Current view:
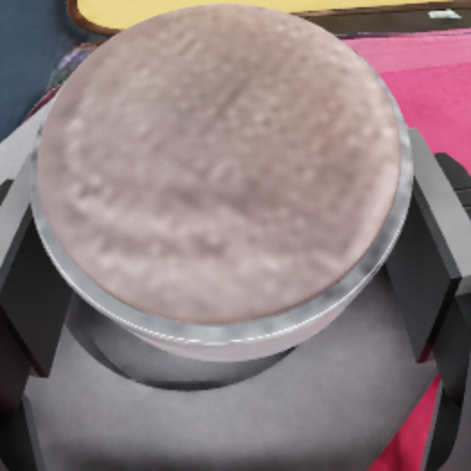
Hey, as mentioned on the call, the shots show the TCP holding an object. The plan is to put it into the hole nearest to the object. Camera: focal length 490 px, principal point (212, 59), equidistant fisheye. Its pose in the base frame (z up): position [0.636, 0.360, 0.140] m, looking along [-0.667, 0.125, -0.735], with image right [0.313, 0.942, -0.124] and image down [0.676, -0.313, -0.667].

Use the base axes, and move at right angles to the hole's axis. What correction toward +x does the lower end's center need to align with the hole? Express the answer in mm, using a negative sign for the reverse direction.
-1.0
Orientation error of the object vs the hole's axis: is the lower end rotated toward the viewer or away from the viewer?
Away
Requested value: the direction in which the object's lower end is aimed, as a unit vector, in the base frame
[-0.05, -0.04, -1.00]
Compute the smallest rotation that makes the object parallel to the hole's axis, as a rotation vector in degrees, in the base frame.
[2, -3, 0]
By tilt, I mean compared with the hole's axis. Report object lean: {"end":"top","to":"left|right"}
{"end":"top","to":"right"}
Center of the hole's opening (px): (187, 241)
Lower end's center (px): (225, 208)
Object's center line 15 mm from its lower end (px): (220, 173)
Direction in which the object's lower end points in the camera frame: [0.07, 0.64, 0.76]
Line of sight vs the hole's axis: 23°
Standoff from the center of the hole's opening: 11.7 mm
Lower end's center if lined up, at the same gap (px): (177, 220)
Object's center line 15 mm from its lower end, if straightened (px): (216, 170)
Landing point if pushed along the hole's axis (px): (231, 231)
